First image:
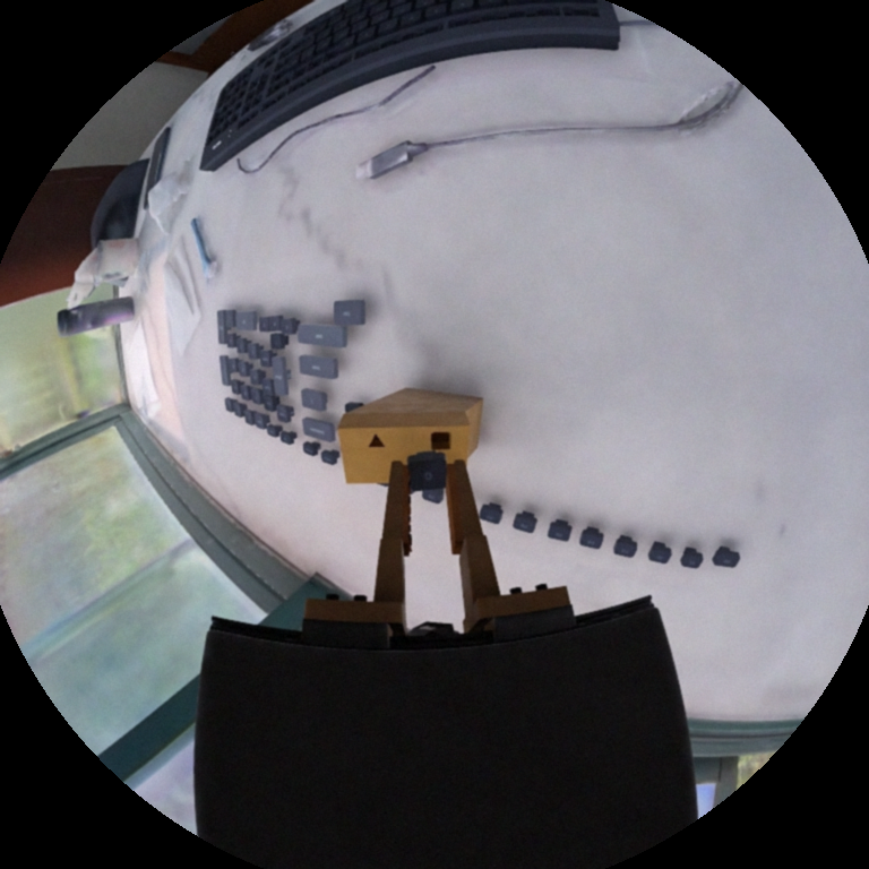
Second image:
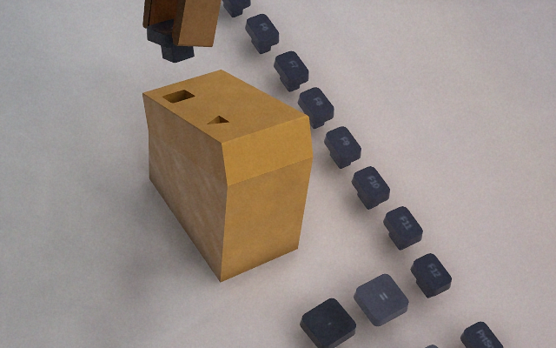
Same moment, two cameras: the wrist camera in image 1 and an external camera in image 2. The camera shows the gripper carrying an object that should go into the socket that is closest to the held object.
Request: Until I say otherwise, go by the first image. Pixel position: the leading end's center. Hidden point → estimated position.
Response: (426, 459)
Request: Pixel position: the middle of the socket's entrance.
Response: (441, 441)
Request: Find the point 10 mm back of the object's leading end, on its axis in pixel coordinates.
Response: (428, 473)
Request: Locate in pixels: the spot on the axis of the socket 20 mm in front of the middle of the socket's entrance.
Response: (445, 464)
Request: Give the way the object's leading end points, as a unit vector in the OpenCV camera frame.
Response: [-0.07, -0.49, 0.87]
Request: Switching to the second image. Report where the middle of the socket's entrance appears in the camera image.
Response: (178, 96)
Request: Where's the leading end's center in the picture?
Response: (178, 57)
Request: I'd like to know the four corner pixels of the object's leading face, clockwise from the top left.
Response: (161, 58), (182, 51), (195, 56), (174, 63)
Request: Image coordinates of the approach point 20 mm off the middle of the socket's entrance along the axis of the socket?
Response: (170, 43)
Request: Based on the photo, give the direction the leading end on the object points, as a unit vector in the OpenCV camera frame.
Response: [0.10, 0.90, 0.42]
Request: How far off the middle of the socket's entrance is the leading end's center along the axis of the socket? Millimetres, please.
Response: 17 mm
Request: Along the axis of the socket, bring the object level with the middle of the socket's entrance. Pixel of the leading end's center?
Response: (185, 103)
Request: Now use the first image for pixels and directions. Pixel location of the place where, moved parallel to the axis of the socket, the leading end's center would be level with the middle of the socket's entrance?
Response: (425, 439)
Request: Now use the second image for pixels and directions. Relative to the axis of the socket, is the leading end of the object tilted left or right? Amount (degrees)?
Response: 0 degrees
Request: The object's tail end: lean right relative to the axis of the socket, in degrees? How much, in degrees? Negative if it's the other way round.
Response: 0
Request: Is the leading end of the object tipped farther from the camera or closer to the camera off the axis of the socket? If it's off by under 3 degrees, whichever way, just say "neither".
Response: neither
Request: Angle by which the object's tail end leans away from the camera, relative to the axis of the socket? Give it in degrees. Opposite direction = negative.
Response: 0
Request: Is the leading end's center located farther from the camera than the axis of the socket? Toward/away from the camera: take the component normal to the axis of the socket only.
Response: No
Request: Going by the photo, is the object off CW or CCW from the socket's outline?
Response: It's off 6° CCW.
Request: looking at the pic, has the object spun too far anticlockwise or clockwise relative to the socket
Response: anticlockwise
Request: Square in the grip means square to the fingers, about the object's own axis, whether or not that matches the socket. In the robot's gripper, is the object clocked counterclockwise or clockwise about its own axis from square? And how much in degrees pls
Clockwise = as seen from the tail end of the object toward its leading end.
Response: 7 degrees counterclockwise
